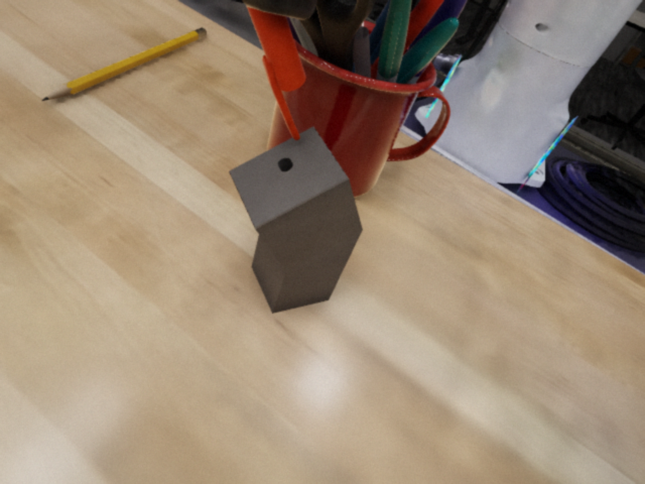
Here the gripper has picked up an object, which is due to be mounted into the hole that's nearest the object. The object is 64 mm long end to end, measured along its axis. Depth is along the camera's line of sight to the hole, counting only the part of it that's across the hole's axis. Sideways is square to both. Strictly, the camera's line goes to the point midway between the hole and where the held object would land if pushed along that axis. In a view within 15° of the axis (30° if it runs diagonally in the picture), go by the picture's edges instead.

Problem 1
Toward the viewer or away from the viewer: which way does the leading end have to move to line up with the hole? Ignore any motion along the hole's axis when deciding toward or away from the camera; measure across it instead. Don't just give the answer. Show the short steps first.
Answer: Leading end at (296, 138), hole at (285, 164)
Gap along the axis ≈ 1.6 mm
Pushed straight in, it lands at (298, 141)
Its miss has a component of 15.9 px away from the viewer
Scale that way ≈ 2.07 px/mm
Offset = 15.9 / 2.07 = 7.7 mm
Final answer: toward

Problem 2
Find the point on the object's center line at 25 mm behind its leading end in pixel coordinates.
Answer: (274, 83)

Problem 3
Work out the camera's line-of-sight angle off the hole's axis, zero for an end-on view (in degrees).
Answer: 42
